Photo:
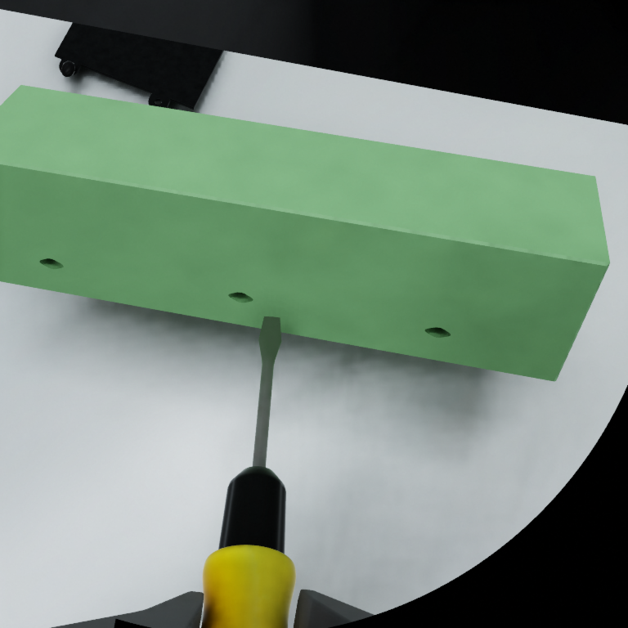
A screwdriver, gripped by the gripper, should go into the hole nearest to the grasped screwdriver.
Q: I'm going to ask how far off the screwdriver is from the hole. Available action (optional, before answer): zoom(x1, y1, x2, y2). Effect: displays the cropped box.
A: zoom(190, 230, 370, 410)
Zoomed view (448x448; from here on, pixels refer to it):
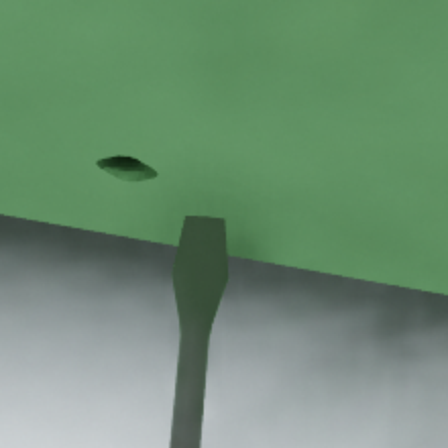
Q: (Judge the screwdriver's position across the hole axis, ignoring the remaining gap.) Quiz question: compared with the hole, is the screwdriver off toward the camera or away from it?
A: Toward it
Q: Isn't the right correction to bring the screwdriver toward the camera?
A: No
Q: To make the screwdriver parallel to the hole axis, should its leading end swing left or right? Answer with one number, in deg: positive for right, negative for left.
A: 9
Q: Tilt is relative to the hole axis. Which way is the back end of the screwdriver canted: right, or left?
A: It's canted right.
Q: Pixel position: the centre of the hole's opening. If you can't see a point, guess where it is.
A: x=127, y=168
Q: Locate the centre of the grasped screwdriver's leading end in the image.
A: x=205, y=217
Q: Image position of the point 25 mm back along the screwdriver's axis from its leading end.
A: x=188, y=413
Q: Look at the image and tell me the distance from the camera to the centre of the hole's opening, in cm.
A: 19.6 cm
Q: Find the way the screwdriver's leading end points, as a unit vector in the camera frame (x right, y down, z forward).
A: [0.02, -0.71, 0.71]
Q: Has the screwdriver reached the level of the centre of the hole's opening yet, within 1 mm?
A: No
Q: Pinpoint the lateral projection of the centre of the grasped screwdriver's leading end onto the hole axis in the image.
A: x=108, y=218
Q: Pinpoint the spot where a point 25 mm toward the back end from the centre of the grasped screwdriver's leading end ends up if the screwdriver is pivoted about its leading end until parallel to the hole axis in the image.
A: x=145, y=405
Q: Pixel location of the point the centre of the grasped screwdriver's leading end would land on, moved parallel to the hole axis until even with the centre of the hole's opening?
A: x=221, y=167
